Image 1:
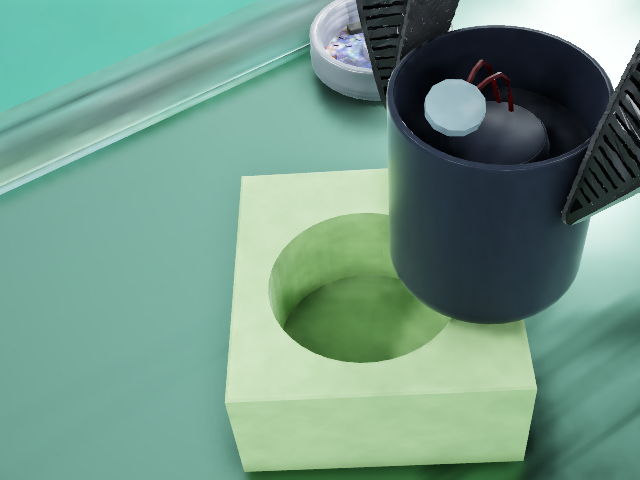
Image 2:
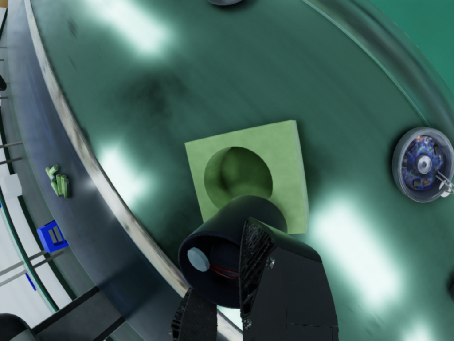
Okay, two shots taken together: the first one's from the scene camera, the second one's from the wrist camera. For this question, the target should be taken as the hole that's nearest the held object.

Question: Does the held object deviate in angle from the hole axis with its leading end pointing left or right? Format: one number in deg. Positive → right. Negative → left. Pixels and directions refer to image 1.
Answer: -0.3
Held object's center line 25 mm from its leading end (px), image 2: [243, 241]
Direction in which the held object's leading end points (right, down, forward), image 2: [0.40, -0.22, 0.89]
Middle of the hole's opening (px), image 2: [236, 183]
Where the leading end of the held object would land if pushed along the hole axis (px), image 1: [482, 256]
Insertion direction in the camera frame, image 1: [0.07, 0.66, 0.74]
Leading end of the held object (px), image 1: [483, 251]
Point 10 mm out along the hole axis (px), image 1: [362, 263]
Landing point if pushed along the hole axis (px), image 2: [254, 225]
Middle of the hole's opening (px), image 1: [363, 282]
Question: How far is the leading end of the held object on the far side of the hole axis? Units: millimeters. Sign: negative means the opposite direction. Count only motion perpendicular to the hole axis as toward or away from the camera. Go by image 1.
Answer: 12.4
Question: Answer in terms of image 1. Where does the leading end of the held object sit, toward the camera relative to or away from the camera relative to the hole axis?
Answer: Away
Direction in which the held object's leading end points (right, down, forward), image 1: [0.07, 0.66, 0.75]
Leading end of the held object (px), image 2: [253, 227]
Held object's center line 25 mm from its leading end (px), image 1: [488, 199]
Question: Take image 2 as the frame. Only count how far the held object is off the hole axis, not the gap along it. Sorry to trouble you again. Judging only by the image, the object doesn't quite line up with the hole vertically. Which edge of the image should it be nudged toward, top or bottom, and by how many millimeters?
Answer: Top, 37.6 mm
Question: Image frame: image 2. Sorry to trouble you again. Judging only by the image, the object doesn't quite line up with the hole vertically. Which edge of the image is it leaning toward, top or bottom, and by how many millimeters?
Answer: Bottom, 37.6 mm
